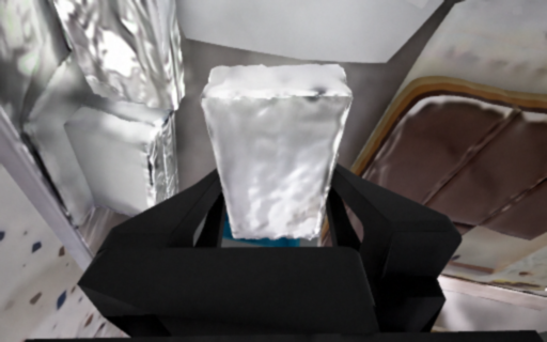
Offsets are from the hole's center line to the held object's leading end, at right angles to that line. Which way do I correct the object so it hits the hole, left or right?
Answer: left
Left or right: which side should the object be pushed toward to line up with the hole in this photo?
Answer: left
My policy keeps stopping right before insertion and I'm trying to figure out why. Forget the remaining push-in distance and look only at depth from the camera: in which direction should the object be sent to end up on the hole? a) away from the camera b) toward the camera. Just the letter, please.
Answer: a
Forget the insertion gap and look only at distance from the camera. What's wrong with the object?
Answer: Too close to the camera.
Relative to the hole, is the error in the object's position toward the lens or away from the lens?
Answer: Toward the lens
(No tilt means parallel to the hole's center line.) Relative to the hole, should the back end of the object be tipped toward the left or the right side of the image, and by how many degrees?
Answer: Toward the right side, 10.7 degrees
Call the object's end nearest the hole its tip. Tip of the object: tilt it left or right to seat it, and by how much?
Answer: Left by 10.7°
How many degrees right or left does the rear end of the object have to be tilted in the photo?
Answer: 10.7° right.
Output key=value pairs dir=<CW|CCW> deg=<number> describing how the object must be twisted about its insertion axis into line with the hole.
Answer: dir=CW deg=5.7
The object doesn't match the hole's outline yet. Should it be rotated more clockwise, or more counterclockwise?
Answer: It should be rotated more clockwise.
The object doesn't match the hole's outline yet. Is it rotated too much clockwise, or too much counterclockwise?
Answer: It's rotated too much counterclockwise.
